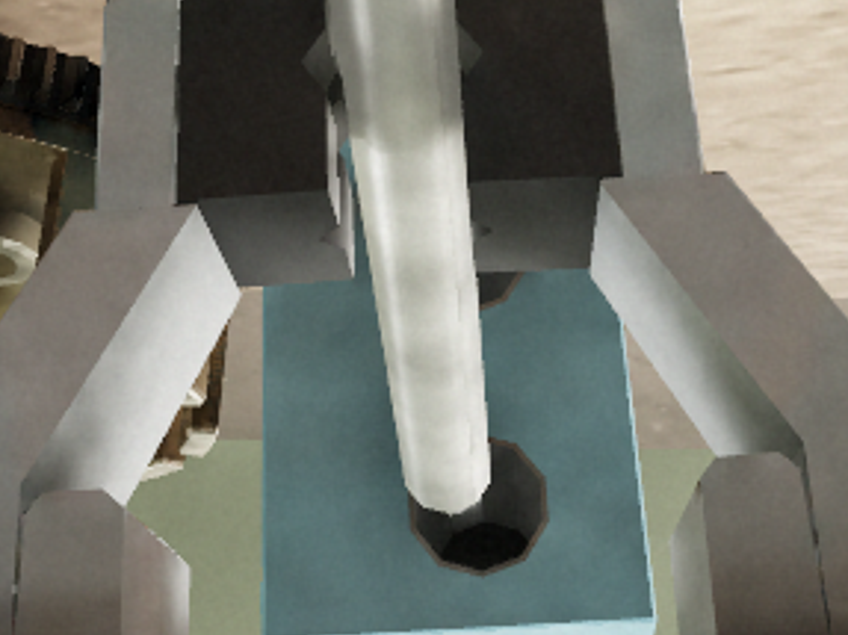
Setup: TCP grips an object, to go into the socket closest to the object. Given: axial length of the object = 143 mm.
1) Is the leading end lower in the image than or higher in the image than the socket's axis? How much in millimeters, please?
0.6 mm lower
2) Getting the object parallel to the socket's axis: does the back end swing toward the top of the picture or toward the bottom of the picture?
Down
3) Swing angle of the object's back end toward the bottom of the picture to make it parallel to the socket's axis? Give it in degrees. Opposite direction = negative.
10.1
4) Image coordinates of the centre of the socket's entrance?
(477, 503)
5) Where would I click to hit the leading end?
(447, 470)
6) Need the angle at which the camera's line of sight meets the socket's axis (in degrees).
13.9
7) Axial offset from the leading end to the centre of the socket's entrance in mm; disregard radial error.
Unclear when looking along the axis: roughly 5 to 25 mm. A look from the side would settle it.
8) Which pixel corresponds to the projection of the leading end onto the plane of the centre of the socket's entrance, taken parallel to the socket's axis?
(455, 509)
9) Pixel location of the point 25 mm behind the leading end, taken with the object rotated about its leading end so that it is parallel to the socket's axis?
(432, 395)
